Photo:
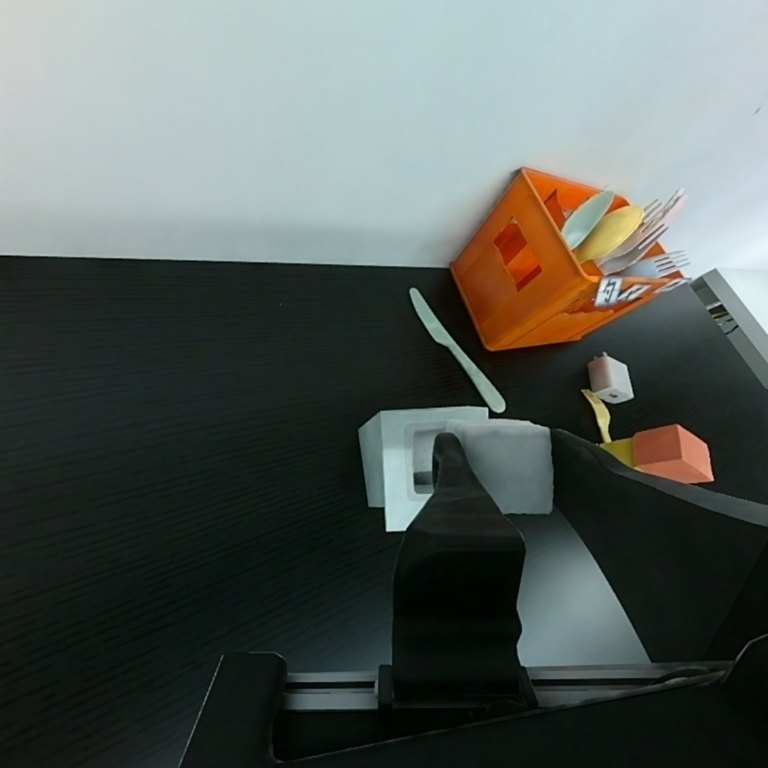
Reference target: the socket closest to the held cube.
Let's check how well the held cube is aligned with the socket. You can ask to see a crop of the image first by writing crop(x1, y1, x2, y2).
crop(320, 320, 520, 520)
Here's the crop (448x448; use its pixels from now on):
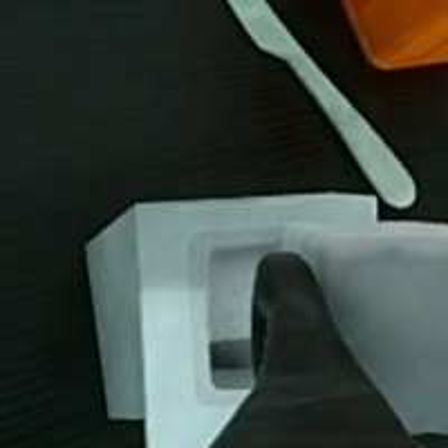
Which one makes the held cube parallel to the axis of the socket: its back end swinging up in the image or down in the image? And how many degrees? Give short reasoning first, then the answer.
Leading end at (360, 302)
20 mm back along its center line: (400, 324)
If it were straight, that would be at (401, 324)
The difference has a component of 0.8 px up in the image
At about 5.9 px/mm, that's 0.8 / 5.9 = 0.1 mm
Its back end leans asin(0.1 / 20) = 0° that way
Answer: 0°
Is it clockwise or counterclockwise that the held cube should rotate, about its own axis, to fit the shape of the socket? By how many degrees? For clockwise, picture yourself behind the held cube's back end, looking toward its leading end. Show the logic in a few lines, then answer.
Across its leading end, its midline runs from (359, 221) to (361, 384)
Matched to the socket, that would run from (354, 221) to (366, 384)
So it's rolled about 3° clockwise
Answer: Counterclockwise, 3°
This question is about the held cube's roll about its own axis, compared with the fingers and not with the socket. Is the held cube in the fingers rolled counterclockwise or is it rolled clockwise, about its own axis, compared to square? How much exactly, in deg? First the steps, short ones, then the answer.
Across its leading end, its midline runs from (359, 221) to (361, 384)
Square in the fingers, that would run from (357, 221) to (363, 384)
So it's rolled about 1° clockwise
Answer: Clockwise, 1°
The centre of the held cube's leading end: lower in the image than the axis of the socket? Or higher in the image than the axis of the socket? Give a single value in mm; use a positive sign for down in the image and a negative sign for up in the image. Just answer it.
-8.9
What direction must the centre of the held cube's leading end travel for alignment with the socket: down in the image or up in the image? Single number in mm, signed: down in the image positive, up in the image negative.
8.9
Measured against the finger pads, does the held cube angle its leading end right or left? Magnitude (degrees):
0°
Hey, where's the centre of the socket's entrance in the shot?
(279, 315)
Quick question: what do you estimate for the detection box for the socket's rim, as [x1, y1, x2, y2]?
[202, 238, 358, 392]
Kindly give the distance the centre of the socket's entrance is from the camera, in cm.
16.5 cm
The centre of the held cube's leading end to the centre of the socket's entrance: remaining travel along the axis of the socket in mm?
29.5 mm
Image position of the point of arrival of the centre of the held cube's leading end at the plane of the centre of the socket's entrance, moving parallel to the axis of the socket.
(319, 279)
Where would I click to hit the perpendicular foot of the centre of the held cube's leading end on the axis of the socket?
(312, 346)
